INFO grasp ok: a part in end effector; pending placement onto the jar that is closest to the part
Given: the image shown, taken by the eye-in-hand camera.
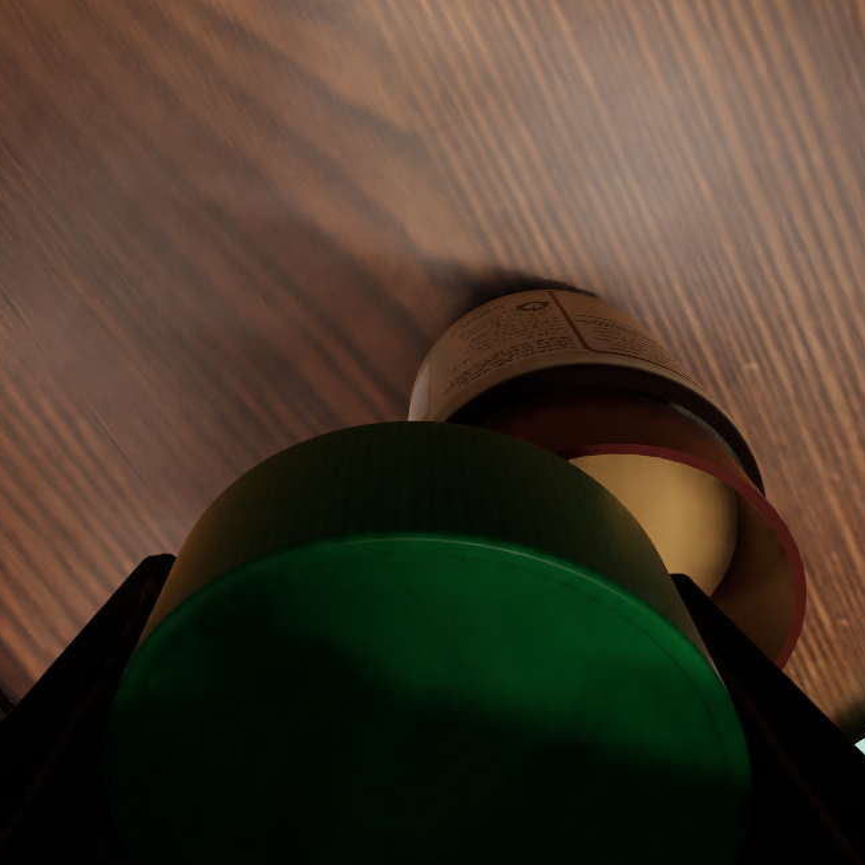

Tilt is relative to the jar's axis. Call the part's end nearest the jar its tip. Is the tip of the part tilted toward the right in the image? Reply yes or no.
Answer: no

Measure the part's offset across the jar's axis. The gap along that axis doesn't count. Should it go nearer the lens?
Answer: No

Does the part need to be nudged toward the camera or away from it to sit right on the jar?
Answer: Away from it

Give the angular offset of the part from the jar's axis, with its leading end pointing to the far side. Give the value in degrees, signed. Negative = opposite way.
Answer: -0.6

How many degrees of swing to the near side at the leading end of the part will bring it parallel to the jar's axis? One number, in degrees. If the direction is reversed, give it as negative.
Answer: -0.6
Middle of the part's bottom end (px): [414, 651]
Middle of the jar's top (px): [605, 612]
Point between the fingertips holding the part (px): [414, 594]
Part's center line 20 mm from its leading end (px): [415, 784]
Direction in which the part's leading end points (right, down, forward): [0.07, -0.34, 0.94]
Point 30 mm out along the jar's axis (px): [661, 777]
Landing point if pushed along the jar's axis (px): [417, 563]
